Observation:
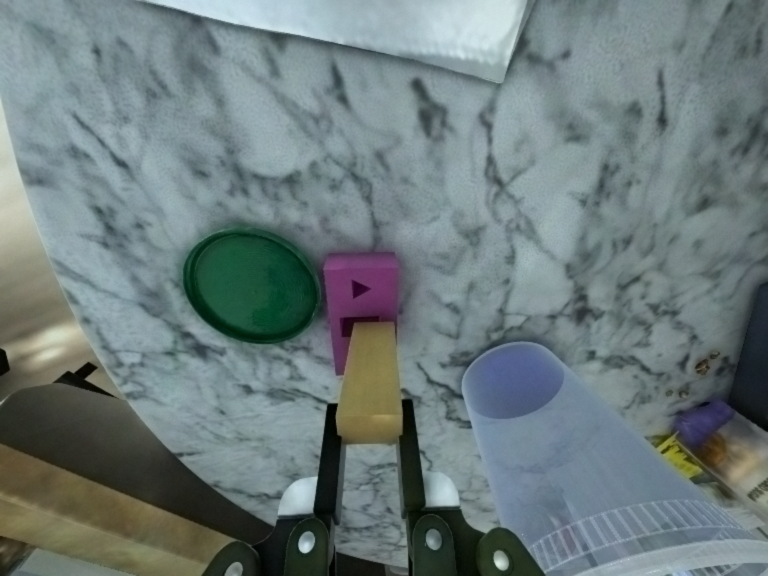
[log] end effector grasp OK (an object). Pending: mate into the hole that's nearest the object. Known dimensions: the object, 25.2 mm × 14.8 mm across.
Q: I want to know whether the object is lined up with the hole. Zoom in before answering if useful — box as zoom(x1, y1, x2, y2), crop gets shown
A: zoom(240, 270, 490, 520)
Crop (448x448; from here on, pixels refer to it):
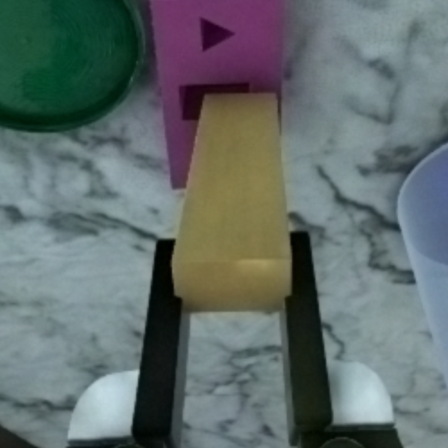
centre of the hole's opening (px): (216, 102)
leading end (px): (240, 111)
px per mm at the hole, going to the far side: 2.2
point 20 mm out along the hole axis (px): (215, 138)
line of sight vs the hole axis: 37 deg
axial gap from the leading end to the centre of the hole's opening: 5.4 mm
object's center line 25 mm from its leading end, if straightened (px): (243, 160)
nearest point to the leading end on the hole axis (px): (215, 111)
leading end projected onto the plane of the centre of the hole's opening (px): (240, 102)
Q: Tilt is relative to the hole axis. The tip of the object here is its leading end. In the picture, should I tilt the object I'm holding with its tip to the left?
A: Yes
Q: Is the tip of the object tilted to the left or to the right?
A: The tip is tilted to the right.
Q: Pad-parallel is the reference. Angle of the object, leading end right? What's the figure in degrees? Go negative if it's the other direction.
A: 2
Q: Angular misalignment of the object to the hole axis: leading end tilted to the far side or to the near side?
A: far side
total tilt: 8 deg
